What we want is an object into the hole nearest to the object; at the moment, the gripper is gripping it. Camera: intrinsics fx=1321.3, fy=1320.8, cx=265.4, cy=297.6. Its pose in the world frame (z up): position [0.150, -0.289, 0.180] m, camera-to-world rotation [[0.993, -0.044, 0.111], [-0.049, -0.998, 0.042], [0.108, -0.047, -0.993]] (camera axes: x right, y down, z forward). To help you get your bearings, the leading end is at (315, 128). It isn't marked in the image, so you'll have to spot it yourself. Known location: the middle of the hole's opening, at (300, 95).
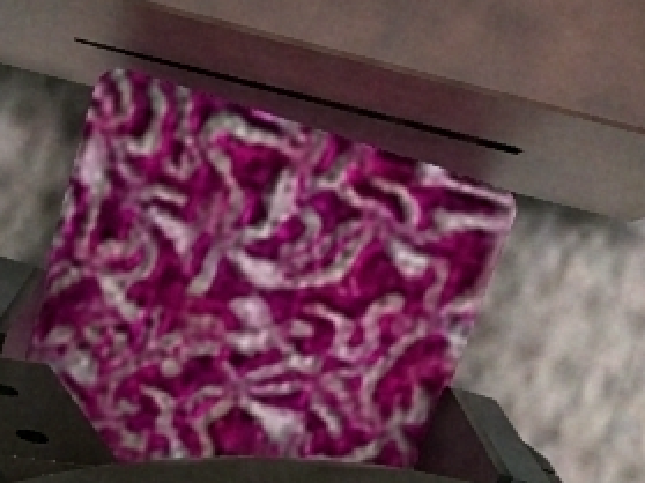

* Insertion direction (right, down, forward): [0.23, -0.97, 0.07]
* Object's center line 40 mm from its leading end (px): (224, 410)

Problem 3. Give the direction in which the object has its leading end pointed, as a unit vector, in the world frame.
[0.31, 0.90, 0.29]

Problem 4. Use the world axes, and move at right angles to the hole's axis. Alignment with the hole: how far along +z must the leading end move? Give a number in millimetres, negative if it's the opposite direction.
0

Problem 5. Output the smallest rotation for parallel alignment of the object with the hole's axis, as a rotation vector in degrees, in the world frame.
[-16, 5, 3]

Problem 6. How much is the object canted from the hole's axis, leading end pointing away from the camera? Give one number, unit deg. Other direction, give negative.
-17

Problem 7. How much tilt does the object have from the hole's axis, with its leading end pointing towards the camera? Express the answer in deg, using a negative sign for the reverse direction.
17

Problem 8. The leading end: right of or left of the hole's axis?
Right

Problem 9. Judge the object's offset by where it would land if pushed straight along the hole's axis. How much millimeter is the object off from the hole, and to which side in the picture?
3 mm to the right

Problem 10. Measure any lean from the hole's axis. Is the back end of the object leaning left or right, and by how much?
Left, 4°

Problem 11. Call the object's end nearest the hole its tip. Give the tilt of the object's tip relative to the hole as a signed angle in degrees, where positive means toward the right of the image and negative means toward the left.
+4°

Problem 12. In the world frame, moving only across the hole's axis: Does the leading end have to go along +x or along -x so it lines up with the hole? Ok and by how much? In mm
-x, 3 mm
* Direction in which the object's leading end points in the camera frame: [0.30, -0.93, -0.22]
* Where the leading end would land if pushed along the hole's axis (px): (321, 100)
